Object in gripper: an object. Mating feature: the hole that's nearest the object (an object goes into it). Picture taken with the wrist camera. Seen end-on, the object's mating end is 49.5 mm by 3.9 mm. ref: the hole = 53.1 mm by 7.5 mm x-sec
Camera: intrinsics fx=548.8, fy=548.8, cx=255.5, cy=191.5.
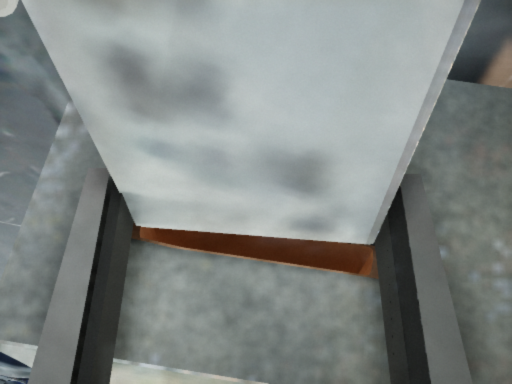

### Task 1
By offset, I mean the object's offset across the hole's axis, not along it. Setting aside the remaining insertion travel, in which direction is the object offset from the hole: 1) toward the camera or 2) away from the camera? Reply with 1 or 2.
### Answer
1
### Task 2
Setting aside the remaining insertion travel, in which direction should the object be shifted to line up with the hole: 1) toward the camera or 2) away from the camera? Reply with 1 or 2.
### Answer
2
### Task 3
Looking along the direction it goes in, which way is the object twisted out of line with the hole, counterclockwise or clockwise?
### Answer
It's twisted 2.9° counterclockwise out of line.
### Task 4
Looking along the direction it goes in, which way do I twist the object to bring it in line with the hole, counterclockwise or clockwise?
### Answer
Twist it 2.9° clockwise.
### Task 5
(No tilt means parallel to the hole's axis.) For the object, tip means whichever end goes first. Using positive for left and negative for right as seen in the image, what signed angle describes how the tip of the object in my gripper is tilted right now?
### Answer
-3.3°
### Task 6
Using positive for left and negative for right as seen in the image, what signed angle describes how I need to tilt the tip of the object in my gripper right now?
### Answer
3.3°
